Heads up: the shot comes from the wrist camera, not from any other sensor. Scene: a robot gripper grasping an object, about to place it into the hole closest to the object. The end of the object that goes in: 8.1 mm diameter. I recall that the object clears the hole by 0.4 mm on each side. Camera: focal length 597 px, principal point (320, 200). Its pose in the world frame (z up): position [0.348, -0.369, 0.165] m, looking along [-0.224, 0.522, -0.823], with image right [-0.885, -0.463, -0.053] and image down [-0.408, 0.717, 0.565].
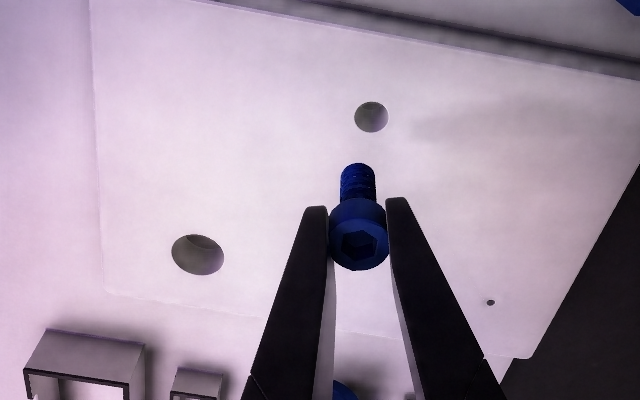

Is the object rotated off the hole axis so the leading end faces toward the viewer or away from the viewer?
Away
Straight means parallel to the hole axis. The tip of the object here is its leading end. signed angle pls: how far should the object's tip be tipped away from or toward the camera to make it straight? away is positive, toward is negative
-4°
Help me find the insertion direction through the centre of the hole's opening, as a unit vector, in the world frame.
[0.00, 0.00, -1.00]
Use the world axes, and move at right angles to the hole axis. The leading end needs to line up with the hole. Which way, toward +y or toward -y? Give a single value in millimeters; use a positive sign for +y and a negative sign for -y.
-4
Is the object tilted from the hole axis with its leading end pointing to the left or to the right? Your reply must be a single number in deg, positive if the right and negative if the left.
-1
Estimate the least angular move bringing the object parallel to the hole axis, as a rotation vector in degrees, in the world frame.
[-4, -2, 0]
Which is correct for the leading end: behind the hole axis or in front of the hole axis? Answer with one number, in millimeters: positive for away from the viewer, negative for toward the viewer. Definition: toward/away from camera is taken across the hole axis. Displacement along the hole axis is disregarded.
2
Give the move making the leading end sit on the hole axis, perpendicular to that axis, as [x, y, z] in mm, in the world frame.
[-1.9, -4.0, 0.0]
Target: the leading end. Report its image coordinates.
(357, 176)
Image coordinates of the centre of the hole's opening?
(371, 117)
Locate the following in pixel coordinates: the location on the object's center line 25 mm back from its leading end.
(358, 236)
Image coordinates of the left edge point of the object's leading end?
(340, 177)
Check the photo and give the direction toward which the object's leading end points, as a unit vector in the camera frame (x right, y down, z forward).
[0.05, -0.51, 0.86]
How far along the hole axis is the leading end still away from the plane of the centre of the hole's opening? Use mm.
26 mm
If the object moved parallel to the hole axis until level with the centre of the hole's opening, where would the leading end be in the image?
(357, 126)
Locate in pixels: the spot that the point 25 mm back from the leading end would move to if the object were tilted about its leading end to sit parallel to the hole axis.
(357, 243)
